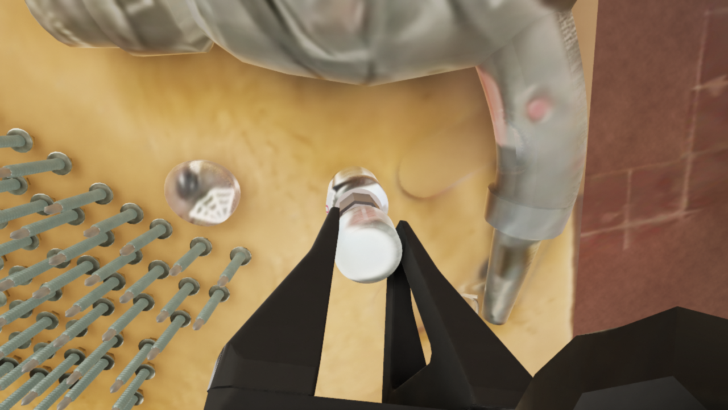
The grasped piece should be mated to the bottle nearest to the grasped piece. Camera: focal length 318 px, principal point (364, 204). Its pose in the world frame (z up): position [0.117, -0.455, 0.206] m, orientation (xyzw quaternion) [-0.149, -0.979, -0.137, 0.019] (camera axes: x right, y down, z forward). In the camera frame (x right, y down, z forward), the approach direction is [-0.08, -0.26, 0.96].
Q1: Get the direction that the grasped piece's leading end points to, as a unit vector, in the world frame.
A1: [0.01, 0.00, -1.00]

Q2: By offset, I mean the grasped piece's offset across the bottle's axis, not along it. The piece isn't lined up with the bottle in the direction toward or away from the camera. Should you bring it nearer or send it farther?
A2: Nearer

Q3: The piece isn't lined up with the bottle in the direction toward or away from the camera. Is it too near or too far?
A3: Too far

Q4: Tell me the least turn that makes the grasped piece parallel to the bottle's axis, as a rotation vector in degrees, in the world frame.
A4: [0, 0, 0]

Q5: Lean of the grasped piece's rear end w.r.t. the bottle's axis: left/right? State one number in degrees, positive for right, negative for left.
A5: 0.4

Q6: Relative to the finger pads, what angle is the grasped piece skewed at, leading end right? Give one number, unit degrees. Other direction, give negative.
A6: 1.0

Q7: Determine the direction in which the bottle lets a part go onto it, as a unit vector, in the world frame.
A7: [0.00, 0.00, -1.00]

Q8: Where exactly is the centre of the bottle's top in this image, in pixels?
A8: (360, 222)

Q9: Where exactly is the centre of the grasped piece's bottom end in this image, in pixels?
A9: (364, 235)

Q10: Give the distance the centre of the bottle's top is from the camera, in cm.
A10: 14.7 cm

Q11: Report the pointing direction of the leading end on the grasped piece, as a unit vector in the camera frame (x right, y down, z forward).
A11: [-0.08, -0.26, 0.96]

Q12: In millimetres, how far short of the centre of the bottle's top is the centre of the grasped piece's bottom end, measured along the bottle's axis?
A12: 9.8 mm

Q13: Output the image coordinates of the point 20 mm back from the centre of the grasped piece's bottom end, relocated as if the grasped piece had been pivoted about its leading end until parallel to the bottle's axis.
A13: (368, 254)

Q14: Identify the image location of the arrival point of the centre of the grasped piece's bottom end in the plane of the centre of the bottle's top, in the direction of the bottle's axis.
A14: (362, 228)
